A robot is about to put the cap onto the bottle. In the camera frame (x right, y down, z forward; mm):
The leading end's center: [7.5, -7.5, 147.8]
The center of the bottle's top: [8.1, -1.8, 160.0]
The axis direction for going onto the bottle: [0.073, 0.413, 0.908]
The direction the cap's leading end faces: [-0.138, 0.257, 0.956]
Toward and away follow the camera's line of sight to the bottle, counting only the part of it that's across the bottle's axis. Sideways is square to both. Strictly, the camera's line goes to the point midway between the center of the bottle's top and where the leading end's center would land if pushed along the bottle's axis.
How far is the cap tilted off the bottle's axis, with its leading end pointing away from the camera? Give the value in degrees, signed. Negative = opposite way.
9.9
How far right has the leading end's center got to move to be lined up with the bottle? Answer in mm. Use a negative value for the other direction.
-0.4
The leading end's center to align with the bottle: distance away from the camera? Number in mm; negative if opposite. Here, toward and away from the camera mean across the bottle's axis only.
0.0
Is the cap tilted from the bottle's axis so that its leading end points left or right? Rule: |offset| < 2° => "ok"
left
